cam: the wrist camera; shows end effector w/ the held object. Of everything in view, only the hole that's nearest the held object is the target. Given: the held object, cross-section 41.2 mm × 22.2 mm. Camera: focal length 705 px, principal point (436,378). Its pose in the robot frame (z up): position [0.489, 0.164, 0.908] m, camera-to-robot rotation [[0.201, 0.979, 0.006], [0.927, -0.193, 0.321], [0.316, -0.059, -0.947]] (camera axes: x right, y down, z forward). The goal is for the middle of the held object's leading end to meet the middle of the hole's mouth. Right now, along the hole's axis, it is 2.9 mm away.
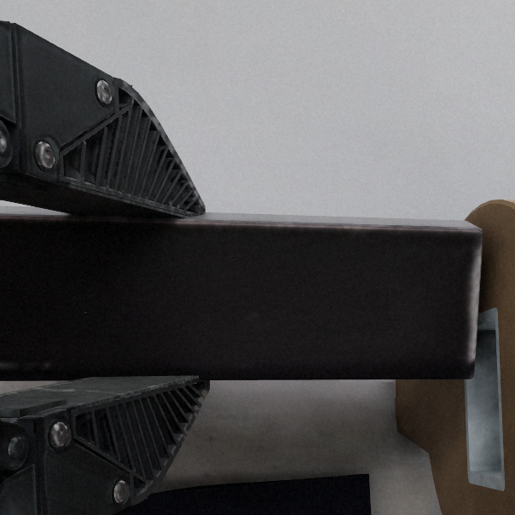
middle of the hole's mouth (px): (481,399)
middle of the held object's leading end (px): (471,298)
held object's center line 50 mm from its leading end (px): (289,296)
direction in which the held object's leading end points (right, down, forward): [0.99, 0.00, 0.15]
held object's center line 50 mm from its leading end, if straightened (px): (291,295)
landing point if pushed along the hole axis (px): (481,298)
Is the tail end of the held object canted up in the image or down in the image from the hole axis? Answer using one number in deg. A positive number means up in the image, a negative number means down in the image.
1
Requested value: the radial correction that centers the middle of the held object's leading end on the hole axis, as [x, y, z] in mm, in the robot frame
[28.0, -4.9, -2.6]
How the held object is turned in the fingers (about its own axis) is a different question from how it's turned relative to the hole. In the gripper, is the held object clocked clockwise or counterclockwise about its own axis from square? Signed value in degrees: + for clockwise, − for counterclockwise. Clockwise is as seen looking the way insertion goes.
11
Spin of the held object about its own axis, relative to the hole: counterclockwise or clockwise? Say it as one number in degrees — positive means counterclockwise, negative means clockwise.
-21
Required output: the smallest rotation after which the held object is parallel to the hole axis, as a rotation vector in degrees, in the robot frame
[-9, 2, 2]
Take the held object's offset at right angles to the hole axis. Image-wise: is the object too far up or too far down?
Too far up
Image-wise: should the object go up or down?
Down
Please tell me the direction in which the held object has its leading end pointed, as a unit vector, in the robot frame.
[0.20, 0.97, 0.17]
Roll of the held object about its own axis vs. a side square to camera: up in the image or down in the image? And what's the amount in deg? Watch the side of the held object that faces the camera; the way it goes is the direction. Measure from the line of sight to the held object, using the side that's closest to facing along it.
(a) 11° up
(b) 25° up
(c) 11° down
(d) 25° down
c
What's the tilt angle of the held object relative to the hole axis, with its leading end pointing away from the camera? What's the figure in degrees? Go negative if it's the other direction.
-10
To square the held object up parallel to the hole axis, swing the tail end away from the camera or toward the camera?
toward
